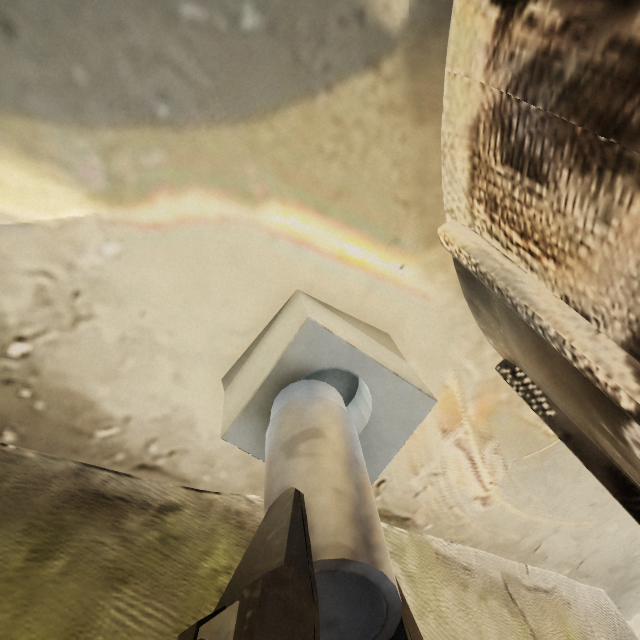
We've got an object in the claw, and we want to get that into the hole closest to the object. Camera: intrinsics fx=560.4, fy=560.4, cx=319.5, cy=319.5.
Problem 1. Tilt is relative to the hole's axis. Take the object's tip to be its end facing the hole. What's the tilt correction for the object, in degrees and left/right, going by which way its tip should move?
4° left
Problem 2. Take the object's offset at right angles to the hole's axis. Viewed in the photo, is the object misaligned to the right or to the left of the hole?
Left
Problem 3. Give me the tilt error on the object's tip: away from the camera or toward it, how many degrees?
Toward the camera, 2°
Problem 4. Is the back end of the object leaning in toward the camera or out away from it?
away
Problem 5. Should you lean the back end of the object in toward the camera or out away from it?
toward
